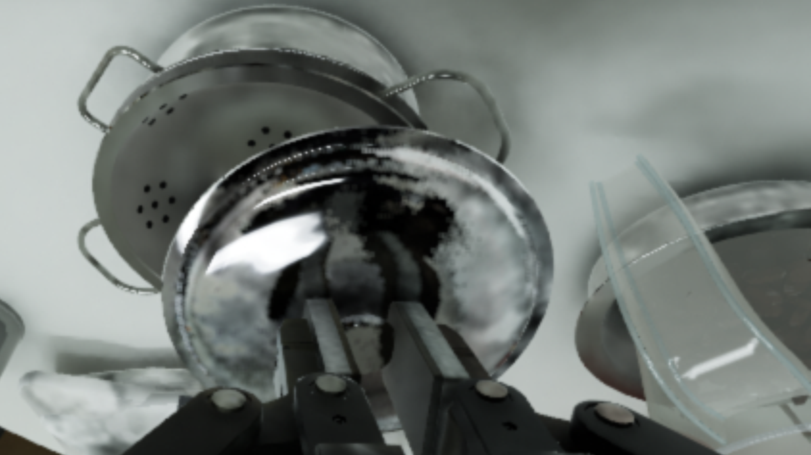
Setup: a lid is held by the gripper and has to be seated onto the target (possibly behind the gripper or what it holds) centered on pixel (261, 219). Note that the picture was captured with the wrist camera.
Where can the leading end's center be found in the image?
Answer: (350, 301)

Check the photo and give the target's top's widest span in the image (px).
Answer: 359

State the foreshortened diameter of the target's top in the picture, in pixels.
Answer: 260

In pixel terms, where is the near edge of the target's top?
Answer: (265, 63)

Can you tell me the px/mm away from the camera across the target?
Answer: 2.5

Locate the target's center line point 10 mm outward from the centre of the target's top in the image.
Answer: (257, 244)

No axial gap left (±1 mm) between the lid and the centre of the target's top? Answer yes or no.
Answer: no

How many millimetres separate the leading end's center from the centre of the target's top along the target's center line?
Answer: 26.5 mm

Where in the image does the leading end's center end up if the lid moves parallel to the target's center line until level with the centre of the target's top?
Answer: (352, 229)

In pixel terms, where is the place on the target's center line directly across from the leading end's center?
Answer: (250, 289)

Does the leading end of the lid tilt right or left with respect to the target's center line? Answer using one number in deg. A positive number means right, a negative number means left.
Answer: -8

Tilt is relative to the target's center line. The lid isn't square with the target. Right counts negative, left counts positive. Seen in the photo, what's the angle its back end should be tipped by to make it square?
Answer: 8°

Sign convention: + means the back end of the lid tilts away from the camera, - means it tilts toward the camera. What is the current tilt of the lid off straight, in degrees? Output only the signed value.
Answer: -13

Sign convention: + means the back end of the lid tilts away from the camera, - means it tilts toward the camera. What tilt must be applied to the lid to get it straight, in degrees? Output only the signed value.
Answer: +13
